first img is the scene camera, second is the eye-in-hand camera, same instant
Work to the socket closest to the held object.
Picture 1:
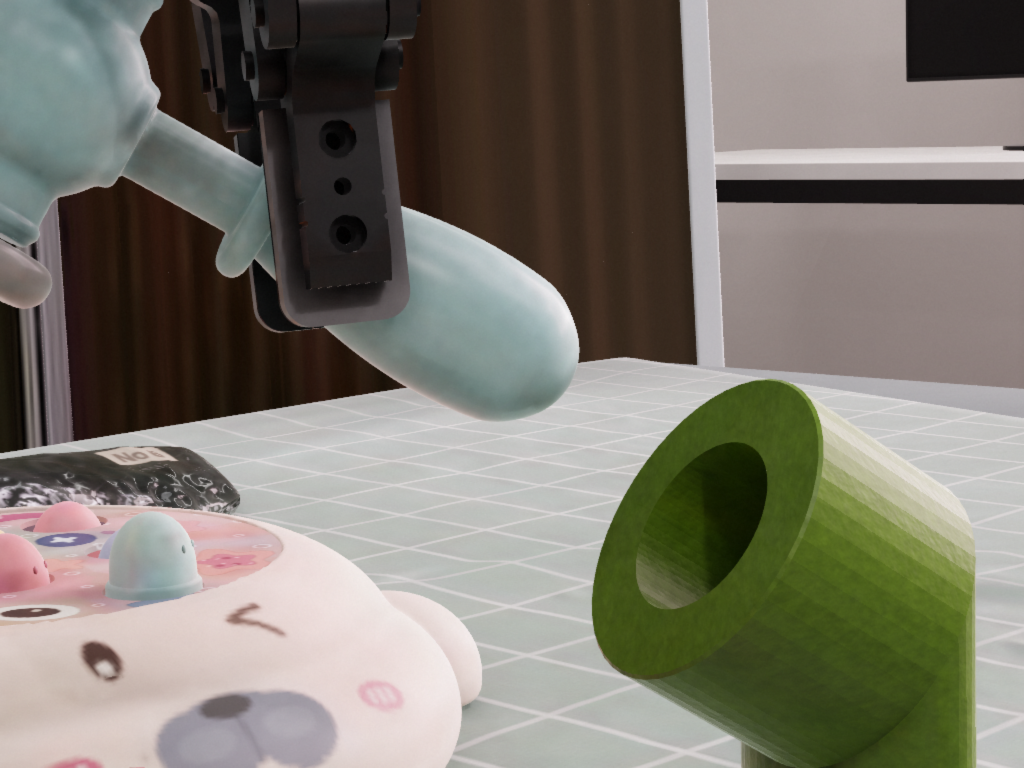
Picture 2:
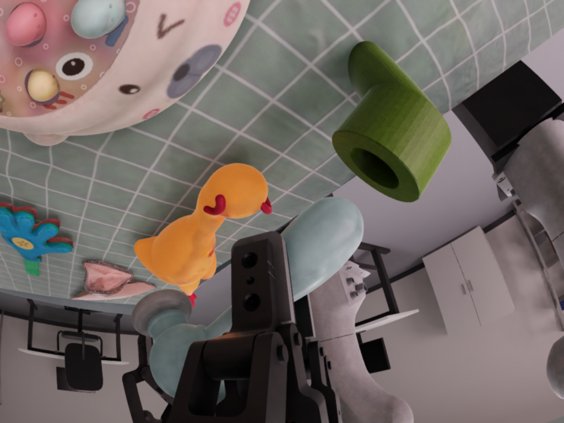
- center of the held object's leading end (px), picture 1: (568, 382)
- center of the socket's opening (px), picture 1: (700, 524)
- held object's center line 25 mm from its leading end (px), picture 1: (452, 318)
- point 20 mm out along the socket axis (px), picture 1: (618, 473)
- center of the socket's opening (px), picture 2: (374, 169)
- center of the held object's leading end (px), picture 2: (353, 206)
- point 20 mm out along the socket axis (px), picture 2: (354, 195)
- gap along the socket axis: 30 mm
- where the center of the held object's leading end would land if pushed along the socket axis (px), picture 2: (386, 161)
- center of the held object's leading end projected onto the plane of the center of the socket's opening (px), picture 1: (685, 456)
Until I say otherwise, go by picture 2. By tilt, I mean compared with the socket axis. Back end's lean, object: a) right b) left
b
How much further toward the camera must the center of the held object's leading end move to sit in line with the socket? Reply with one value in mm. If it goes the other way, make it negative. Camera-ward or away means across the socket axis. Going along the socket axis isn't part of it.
-20
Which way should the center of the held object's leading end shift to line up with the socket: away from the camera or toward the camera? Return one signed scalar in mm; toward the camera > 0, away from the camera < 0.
-20
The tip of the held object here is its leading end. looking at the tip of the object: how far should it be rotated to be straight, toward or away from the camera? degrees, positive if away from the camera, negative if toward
-11°
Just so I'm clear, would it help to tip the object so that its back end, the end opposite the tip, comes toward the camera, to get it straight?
No
